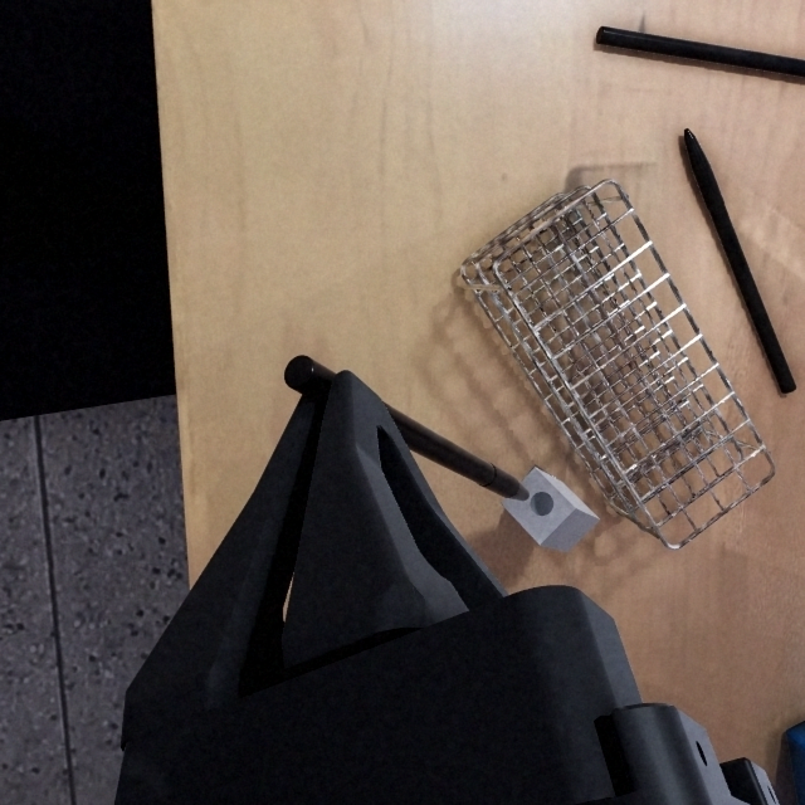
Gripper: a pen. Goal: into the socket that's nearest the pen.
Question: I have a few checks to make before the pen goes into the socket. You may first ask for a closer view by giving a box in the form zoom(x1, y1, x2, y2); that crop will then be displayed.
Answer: zoom(450, 440, 580, 570)
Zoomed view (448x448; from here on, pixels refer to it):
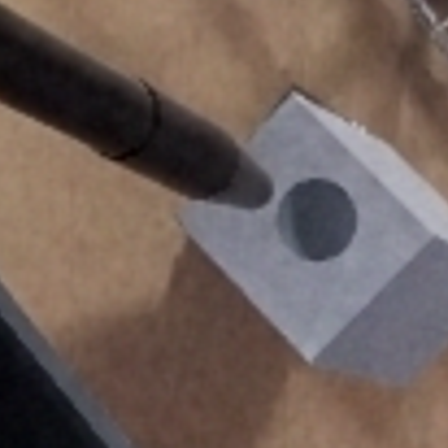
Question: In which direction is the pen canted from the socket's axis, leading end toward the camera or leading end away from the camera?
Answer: Toward
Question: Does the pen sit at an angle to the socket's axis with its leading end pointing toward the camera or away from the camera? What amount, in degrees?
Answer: Toward, 3°
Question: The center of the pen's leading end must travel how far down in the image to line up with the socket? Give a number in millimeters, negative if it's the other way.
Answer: 0.3
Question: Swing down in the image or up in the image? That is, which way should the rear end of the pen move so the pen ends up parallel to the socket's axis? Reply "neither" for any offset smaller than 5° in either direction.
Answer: neither
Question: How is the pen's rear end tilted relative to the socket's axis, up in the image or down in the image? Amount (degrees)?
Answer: Up, 2°
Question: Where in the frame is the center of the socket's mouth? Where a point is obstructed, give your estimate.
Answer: (316, 219)
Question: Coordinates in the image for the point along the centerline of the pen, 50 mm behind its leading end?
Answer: (83, 95)
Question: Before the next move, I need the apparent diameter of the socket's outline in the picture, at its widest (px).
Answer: 83 px
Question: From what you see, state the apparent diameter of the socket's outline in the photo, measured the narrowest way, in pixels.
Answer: 82 px
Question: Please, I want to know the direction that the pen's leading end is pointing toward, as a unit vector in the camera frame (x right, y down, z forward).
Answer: [0.48, 0.29, 0.83]
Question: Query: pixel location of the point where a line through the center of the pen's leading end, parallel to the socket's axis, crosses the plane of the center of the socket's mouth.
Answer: (320, 218)
